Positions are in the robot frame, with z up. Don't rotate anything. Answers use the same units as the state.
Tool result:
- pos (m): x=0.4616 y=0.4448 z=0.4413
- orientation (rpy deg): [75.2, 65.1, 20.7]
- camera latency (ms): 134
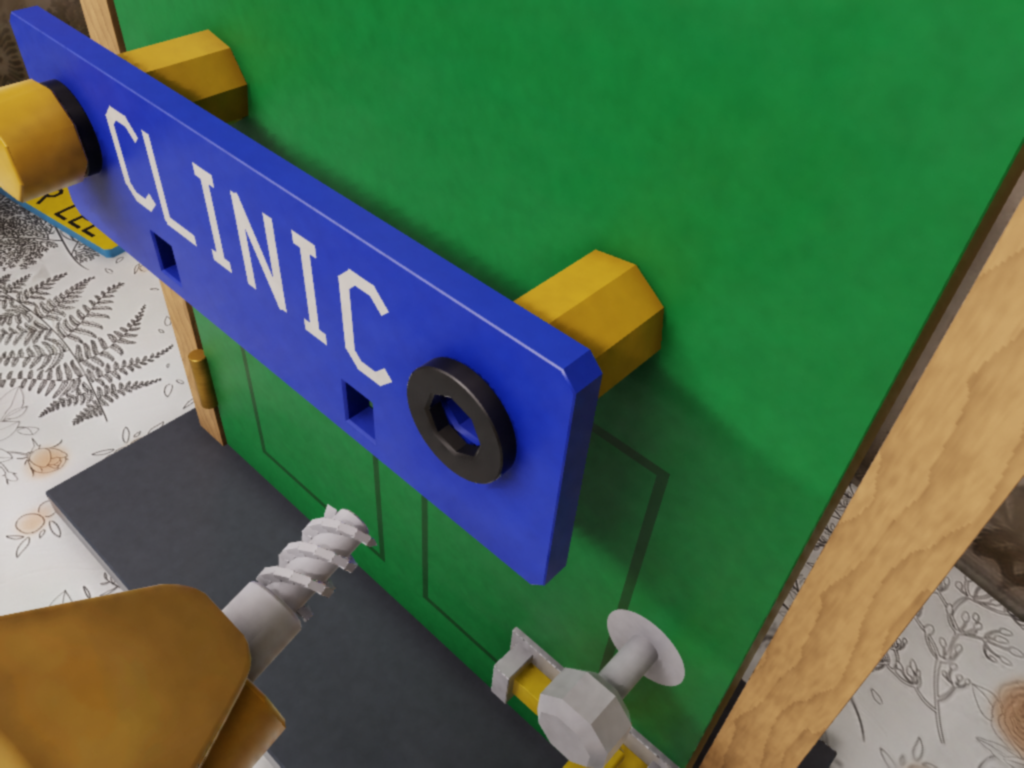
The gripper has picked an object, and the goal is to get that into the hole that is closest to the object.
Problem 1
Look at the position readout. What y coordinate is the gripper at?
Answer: 0.4448 m
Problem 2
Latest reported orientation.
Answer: [75.2, 65.1, 20.7]
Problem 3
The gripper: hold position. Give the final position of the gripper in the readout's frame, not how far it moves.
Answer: x=0.4616 y=0.4448 z=0.4413
